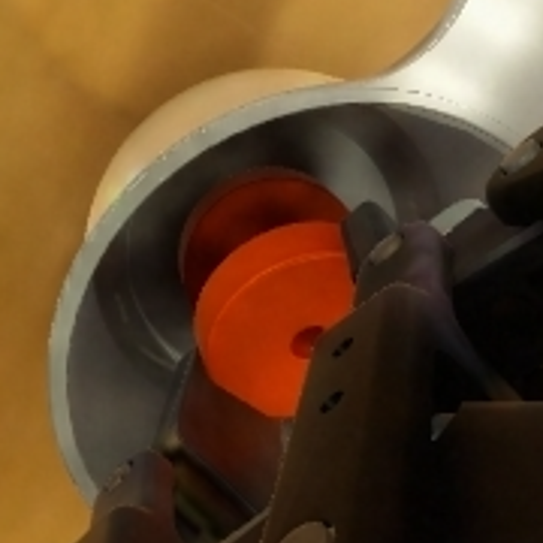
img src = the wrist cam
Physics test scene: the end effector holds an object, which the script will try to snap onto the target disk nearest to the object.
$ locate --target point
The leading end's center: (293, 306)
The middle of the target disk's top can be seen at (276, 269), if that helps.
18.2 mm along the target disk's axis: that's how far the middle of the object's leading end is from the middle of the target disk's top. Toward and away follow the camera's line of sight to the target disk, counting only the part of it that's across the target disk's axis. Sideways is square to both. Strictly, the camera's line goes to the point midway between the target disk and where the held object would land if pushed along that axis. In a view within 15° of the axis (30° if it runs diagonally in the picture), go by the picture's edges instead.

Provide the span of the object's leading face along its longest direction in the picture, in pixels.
206
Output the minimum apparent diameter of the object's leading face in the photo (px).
151
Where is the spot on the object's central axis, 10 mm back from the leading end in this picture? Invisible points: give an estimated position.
(311, 342)
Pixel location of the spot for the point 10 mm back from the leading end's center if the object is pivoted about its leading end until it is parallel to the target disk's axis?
(307, 329)
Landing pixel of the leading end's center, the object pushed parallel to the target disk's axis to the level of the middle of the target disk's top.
(273, 270)
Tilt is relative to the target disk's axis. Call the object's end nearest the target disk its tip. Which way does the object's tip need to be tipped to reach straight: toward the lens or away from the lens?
Away from the lens, by 16°.
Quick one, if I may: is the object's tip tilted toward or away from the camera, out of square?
Toward
